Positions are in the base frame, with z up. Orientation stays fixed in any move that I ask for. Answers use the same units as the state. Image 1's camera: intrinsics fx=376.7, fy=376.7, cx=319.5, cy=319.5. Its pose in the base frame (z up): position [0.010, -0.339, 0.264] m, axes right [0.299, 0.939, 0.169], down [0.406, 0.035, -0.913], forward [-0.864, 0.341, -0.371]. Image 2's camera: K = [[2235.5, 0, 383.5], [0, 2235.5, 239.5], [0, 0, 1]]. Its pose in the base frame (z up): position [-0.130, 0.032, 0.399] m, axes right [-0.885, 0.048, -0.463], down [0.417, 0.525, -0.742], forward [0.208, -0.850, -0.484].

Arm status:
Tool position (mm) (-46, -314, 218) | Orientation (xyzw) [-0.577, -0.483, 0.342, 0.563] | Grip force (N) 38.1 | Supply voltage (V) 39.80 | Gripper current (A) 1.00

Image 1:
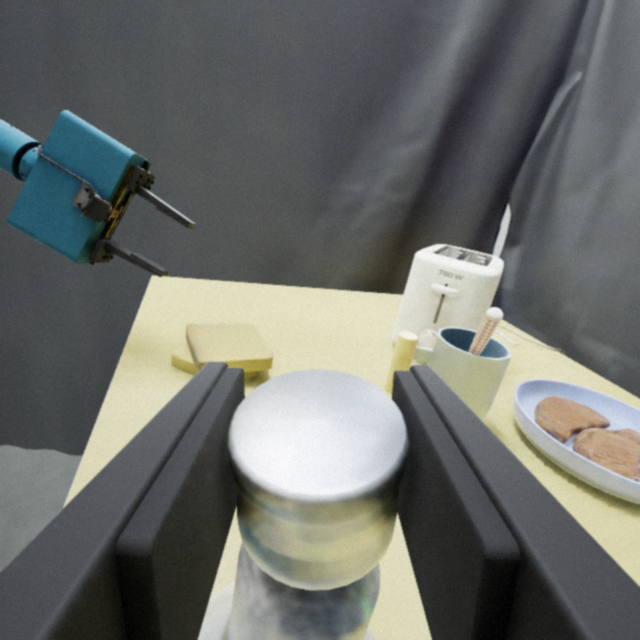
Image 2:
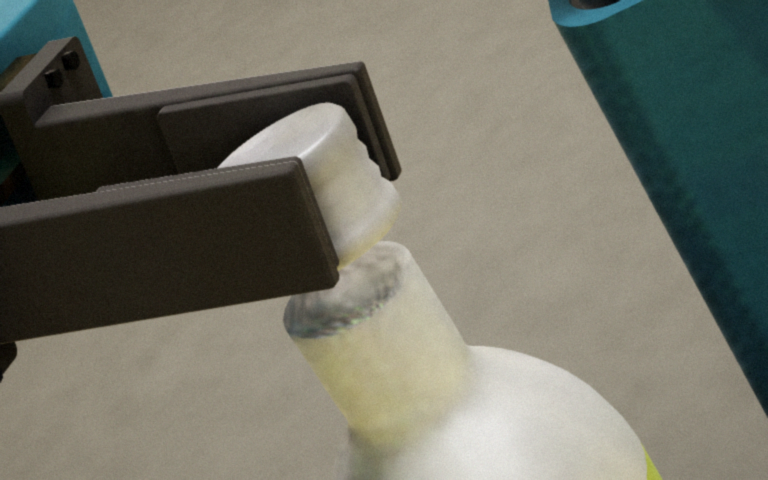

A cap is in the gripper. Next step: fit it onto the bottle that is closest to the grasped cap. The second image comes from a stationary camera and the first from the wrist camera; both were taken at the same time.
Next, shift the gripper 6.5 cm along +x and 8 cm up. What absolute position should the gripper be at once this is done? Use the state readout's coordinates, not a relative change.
(19, -314, 298)
